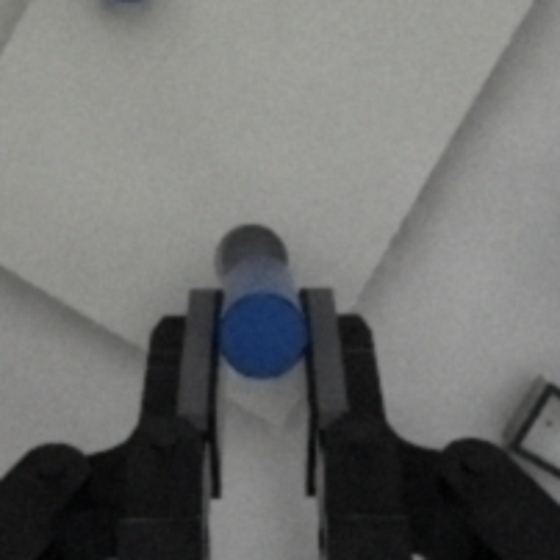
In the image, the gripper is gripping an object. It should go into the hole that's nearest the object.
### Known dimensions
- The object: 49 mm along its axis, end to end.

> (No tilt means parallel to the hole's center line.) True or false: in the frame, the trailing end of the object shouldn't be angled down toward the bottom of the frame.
True

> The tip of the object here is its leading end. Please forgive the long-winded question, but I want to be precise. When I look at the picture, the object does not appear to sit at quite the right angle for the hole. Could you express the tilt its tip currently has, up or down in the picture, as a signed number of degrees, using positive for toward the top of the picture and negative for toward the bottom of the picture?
+6°

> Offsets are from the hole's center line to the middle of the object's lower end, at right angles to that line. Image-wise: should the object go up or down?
Up

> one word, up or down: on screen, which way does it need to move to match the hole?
up
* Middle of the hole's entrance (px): (250, 261)
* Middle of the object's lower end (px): (259, 289)
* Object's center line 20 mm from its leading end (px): (260, 306)
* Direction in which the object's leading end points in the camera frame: [-0.11, -0.25, 0.96]
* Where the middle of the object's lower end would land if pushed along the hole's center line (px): (261, 288)
